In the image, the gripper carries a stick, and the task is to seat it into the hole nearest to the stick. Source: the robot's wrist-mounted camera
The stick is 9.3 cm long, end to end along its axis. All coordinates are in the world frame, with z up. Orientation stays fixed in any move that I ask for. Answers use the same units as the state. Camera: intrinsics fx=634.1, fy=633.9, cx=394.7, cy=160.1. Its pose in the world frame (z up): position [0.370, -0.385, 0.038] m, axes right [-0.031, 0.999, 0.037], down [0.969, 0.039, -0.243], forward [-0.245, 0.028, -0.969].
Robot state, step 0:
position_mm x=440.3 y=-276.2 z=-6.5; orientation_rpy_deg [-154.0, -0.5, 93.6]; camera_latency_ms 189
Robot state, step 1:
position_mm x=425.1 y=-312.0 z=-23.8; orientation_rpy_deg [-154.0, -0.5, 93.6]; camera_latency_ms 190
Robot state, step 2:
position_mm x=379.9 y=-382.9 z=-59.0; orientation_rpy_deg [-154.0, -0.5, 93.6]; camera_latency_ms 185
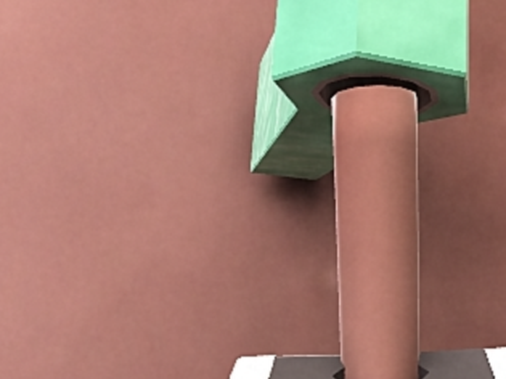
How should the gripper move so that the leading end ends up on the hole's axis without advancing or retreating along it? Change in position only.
x=0.0 y=0.1 z=-7.5
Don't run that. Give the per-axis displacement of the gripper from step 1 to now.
x=-45.2 y=-70.9 z=-35.2
